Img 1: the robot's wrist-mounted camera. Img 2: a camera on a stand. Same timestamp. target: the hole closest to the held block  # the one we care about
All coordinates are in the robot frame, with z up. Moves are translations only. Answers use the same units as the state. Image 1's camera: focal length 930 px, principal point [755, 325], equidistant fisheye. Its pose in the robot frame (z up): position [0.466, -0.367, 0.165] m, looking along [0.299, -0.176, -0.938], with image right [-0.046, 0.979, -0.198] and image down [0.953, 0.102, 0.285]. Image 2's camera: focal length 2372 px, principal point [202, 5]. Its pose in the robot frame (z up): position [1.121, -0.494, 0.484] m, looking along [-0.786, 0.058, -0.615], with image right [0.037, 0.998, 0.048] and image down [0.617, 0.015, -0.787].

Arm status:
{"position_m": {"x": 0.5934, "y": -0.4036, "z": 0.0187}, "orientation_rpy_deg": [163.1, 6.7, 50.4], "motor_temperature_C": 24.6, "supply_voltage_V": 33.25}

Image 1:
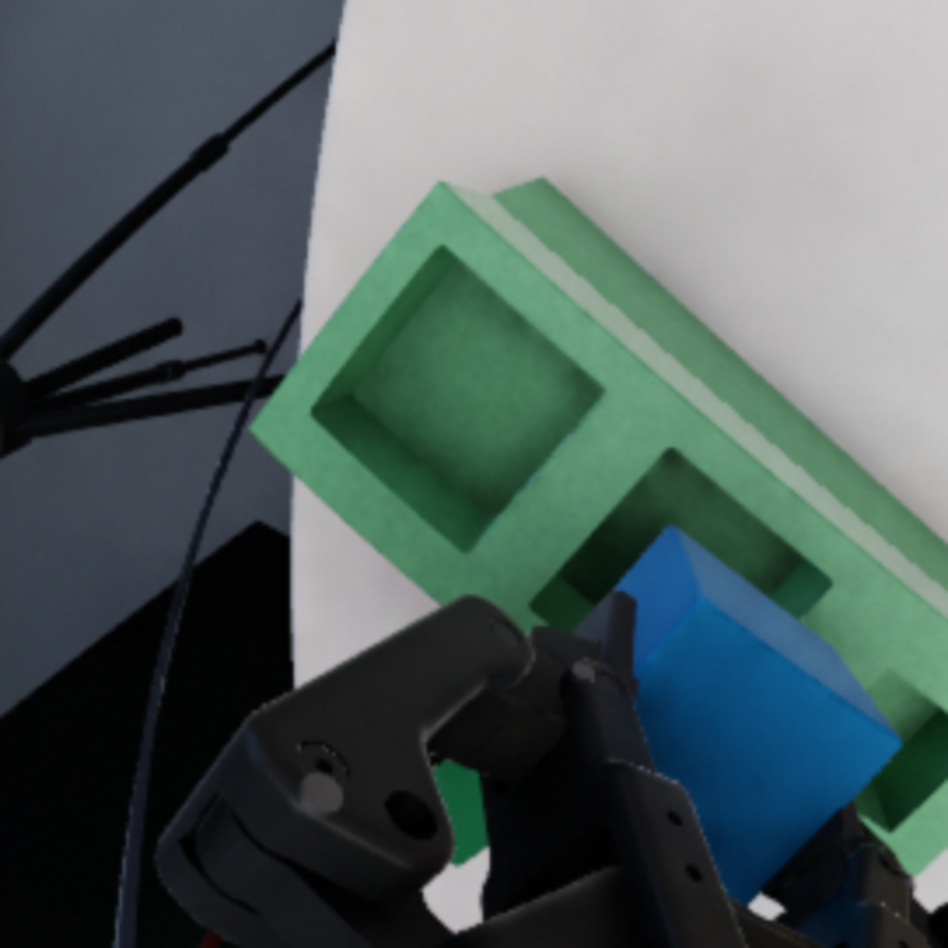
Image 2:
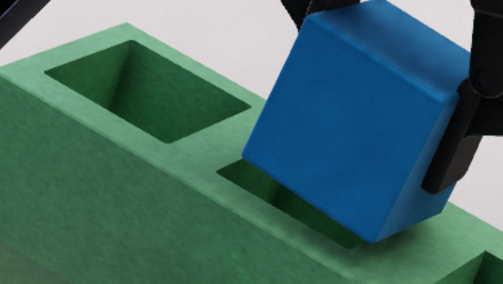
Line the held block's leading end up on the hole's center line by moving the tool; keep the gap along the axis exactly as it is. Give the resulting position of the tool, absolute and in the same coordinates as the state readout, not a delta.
{"x": 0.5796, "y": -0.4051, "z": 0.0157}
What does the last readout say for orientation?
[163.1, 6.7, 50.4]
